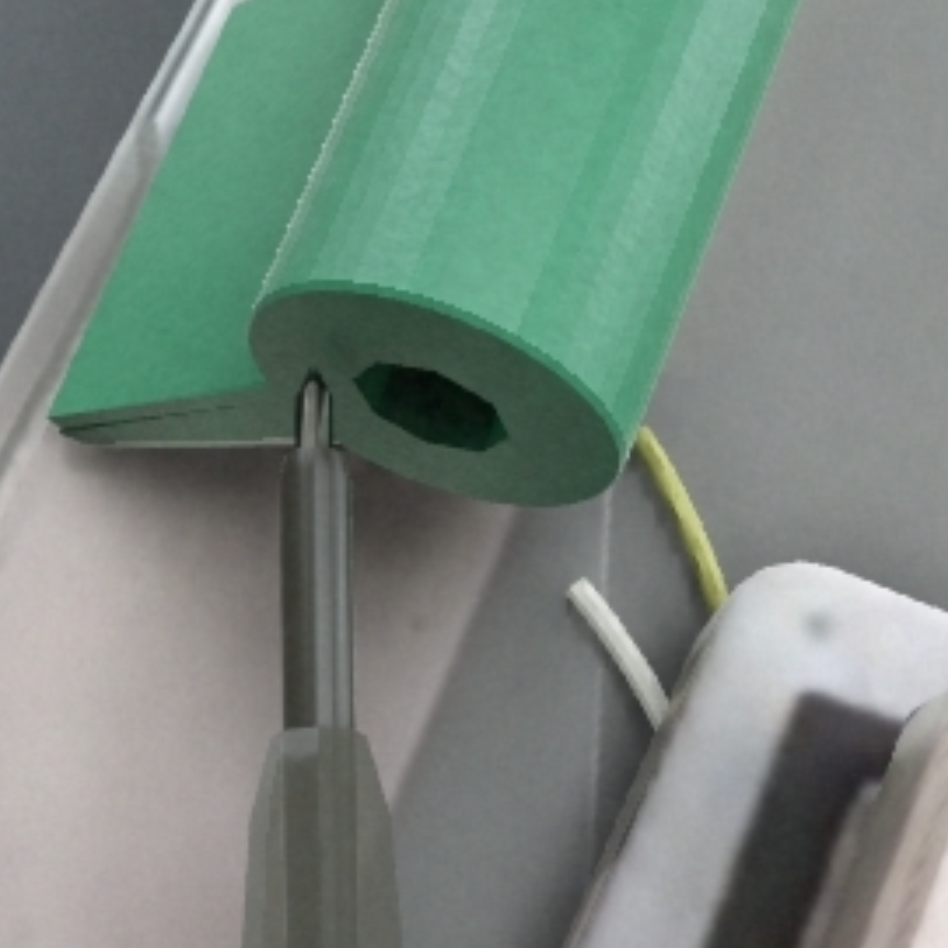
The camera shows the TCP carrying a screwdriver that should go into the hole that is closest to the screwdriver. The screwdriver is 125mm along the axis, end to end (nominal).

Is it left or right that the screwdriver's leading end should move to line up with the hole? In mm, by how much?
right, 10 mm

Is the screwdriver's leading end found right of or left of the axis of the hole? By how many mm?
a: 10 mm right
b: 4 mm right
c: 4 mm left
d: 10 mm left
d

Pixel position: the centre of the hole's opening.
(430, 408)

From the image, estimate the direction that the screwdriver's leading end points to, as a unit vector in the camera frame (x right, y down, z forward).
[-0.02, -0.98, 0.17]

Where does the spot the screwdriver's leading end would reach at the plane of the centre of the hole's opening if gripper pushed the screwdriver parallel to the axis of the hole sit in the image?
(314, 357)

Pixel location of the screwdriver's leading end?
(313, 361)

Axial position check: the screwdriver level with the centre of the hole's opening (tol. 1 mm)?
yes

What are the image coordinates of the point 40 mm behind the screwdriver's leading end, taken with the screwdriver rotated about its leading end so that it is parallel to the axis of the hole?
(114, 831)

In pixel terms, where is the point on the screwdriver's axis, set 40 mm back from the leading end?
(320, 869)

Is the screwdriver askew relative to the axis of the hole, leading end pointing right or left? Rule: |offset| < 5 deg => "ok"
left

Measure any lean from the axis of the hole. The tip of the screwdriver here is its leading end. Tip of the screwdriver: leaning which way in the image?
Left
